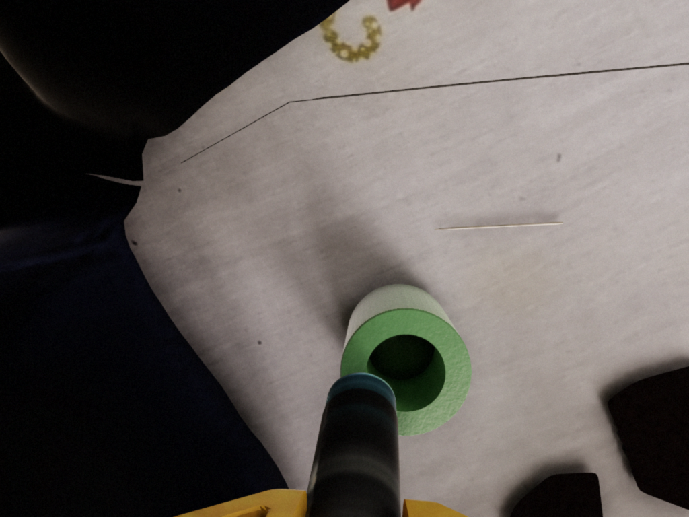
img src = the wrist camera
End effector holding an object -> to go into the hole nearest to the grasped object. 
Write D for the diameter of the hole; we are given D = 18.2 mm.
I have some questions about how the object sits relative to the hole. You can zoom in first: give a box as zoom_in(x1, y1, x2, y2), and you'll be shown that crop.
zoom_in(220, 217, 520, 517)
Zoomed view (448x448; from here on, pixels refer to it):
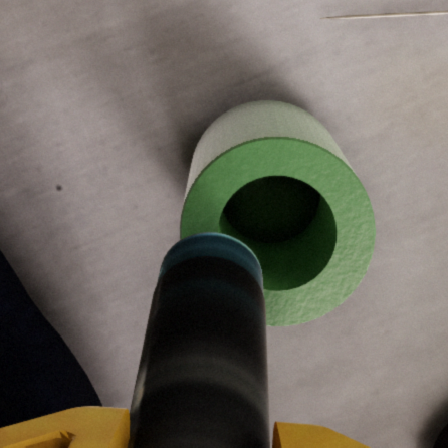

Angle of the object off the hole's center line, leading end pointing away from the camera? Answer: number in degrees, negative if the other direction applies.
-14.0

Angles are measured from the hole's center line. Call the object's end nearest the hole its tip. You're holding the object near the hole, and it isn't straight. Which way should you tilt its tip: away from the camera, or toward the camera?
away

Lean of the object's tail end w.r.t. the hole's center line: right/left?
left

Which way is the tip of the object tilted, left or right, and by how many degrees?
Right, 2.3 degrees

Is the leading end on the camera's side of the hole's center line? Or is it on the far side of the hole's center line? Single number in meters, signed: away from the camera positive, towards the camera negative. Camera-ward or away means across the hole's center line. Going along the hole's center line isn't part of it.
0.0031

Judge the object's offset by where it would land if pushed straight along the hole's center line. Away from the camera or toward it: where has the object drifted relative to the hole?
Away from it

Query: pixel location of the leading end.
(211, 276)

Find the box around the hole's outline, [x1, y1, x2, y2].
[218, 175, 336, 290]

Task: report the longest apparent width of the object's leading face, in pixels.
103 px

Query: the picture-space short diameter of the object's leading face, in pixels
88 px

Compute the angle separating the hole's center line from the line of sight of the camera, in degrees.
16.9 degrees

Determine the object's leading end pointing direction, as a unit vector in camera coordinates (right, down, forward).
[0.07, -0.34, 0.94]

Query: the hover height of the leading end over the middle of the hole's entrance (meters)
0.0095 m

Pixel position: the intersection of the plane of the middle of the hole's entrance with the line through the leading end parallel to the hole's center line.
(212, 255)

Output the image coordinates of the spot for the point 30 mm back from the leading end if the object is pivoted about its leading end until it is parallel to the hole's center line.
(205, 369)
